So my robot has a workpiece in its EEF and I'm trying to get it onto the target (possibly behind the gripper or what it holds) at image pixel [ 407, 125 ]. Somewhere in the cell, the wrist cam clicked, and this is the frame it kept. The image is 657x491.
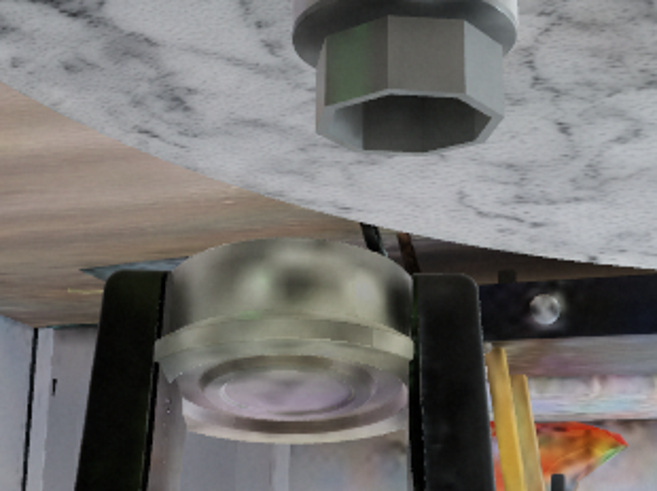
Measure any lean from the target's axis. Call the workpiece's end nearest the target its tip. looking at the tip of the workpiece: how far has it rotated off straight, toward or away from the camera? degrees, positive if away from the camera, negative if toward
+10°

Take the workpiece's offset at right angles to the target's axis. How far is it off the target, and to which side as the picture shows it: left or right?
14.0 mm to the left

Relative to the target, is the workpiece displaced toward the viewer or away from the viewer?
Toward the viewer

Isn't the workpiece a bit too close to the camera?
Yes

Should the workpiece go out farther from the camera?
Yes
